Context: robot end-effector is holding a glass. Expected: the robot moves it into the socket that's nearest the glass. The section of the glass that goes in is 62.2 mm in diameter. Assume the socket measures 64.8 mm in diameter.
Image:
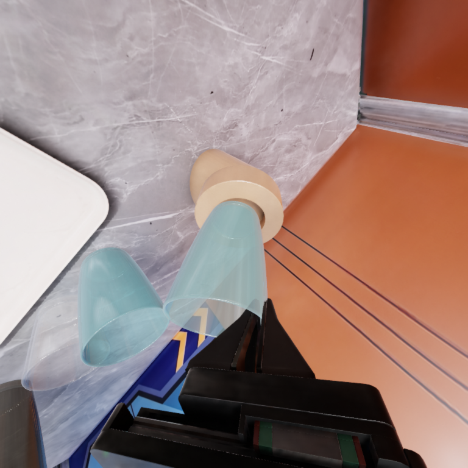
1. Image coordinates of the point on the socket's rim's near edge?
(240,198)
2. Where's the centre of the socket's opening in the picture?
(238,220)
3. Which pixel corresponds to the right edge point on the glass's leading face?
(258,223)
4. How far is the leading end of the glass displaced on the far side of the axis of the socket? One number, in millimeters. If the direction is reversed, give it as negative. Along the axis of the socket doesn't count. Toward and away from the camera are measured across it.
-8
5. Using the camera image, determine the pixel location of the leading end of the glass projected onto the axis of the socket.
(237,225)
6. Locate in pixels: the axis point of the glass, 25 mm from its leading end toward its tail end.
(231,235)
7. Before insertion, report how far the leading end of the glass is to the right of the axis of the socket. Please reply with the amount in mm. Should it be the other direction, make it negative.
-4
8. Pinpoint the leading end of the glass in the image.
(234,220)
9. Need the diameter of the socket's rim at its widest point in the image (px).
53
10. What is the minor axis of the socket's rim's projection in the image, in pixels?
40
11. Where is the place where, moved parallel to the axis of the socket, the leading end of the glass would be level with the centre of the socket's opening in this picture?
(235,214)
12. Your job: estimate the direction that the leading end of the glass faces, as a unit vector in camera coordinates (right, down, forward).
[0.14, -0.72, 0.68]
